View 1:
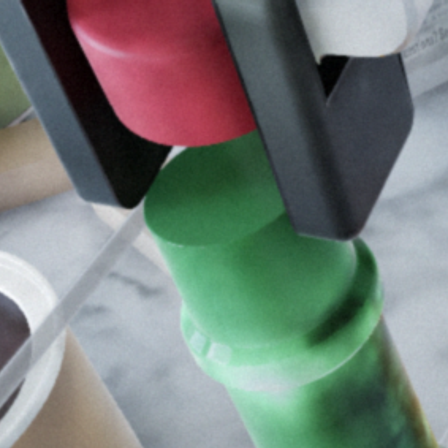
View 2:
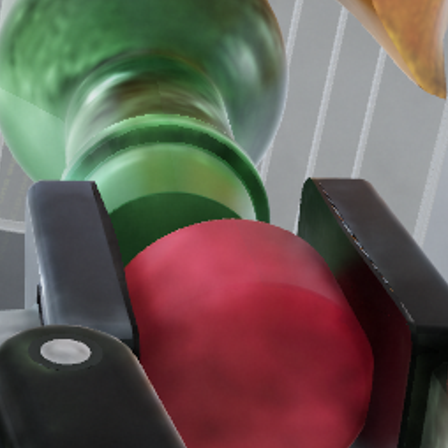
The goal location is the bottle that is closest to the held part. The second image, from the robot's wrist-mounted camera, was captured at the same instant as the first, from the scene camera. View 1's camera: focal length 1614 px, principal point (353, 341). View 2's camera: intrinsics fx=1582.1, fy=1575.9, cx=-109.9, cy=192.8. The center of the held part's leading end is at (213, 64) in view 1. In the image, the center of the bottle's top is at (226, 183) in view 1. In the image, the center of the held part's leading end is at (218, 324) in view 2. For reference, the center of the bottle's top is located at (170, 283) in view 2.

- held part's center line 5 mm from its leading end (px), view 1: (200, 32)
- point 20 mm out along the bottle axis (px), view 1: (164, 47)
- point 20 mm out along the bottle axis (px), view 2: (183, 359)
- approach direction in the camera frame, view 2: [0.10, -0.32, 0.94]
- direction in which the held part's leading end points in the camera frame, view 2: [-0.02, -0.44, 0.90]
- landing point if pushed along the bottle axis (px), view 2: (205, 265)
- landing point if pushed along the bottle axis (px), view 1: (260, 172)
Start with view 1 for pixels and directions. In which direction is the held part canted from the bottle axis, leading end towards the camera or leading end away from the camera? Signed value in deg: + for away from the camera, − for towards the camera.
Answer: 10
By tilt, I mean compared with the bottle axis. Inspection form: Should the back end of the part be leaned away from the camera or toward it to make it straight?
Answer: The back end should be leaned 10° away from the camera.
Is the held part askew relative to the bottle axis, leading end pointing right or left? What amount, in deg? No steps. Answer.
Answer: left, 1 deg
